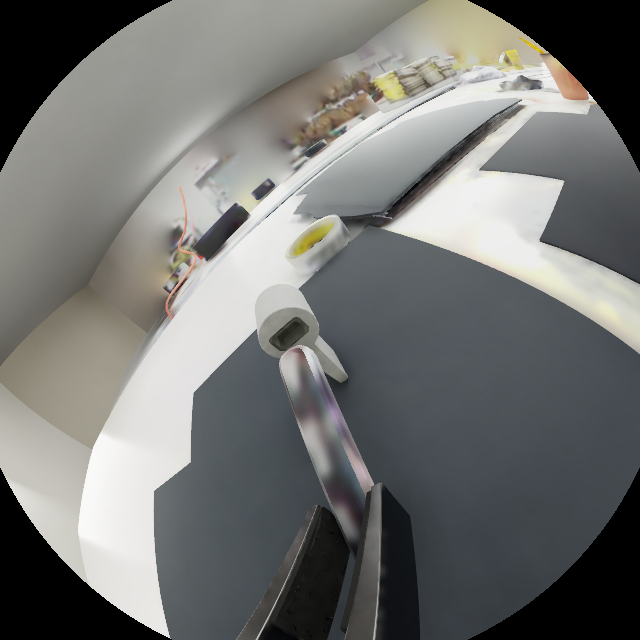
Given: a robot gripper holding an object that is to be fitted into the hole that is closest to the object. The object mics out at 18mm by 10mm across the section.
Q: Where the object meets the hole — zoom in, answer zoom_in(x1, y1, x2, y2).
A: zoom_in(200, 230, 450, 480)
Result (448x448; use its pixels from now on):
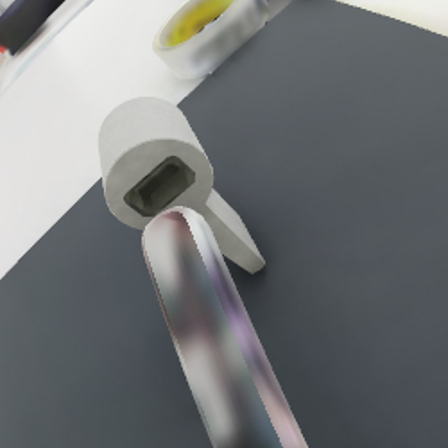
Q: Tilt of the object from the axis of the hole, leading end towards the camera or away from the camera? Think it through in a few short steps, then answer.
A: If it were straight, the object would be seen about 39° from end-on
It's seen about 58° from end-on
Its rear end leans 58 - 39 = 19° away from the camera, so its leading end points towards the camera
=> Towards
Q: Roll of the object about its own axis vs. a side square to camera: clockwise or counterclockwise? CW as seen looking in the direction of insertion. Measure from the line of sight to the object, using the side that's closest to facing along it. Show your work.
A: Across its leading end, its midline runs from [151, 228] to [185, 205]
Square to the camera, that would run from [147, 224] to [188, 209]
So it's rolled about 26° counterclockwise
=> Counterclockwise
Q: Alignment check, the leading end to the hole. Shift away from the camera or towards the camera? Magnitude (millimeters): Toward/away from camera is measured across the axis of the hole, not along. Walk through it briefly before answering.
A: Leading end at [167, 217], hole at [160, 188]
Gap along the axis ≈ 24.3 mm
Pushed straight in, it lands at [152, 171]
Its miss has a component of 18.5 px towards the camera
Scale that way ≈ 2.54 px/mm
Offset = 18.5 / 2.54 = 7.3 mm
=> Away, 7.3 mm
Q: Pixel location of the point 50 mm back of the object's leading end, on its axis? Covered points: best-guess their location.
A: [235, 390]
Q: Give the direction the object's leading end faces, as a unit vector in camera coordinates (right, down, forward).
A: [-0.35, -0.72, 0.59]
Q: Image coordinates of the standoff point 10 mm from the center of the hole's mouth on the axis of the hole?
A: [166, 205]
